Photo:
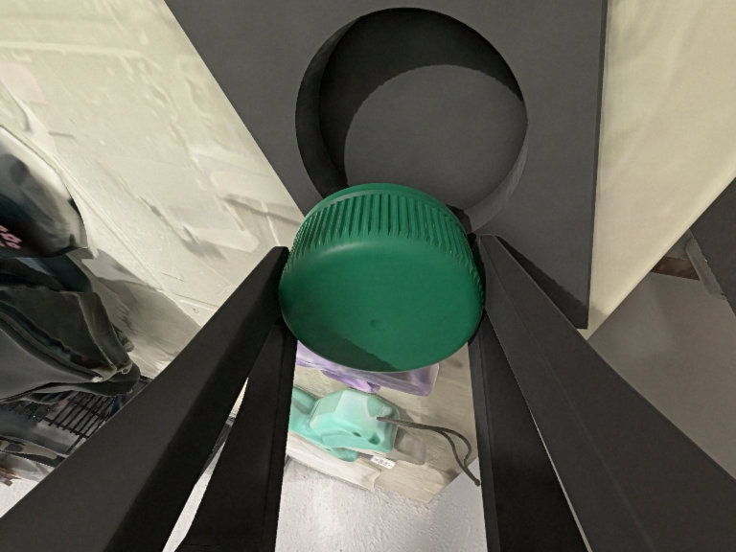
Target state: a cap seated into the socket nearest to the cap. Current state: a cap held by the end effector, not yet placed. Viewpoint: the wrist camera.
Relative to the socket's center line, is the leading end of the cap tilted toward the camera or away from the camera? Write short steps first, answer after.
Leading end at (380, 264)
10 mm back along its center line: (378, 293)
If it were straight, that would be at (367, 294)
The difference has a component of 5.0 px toward the camera
At about 2.55 px/mm, that's 5.0 / 2.55 = 2.0 mm
Its rear end leans asin(2.0 / 10) = 12° that way, so its leading end points away from the camera
Final answer: Away

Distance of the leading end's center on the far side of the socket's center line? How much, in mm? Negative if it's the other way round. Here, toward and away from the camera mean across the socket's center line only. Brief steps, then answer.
Leading end at (380, 264), socket at (399, 159)
Gap along the axis ≈ 7.5 mm
Pushed straight in, it lands at (389, 245)
Its miss has a component of 80.3 px away from the camera
Scale that way ≈ 3.43 px/mm
Offset = 80.3 / 3.43 = 23.4 mm
Final answer: +23.4

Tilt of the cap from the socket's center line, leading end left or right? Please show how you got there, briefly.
Leading end at (380, 264)
10 mm back along its center line: (378, 293)
If it were straight, that would be at (367, 294)
The difference has a component of 9.2 px right
At about 4.39 px/mm, that's 9.2 / 4.39 = 2.1 mm
Its rear end leans asin(2.1 / 10) = 12° that way, so its leading end points left
Final answer: Left
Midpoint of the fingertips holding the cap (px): (379, 256)
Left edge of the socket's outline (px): (295, 108)
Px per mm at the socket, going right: 4.9
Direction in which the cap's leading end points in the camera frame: [0.07, -0.67, 0.74]
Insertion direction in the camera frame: [0.33, -0.72, 0.61]
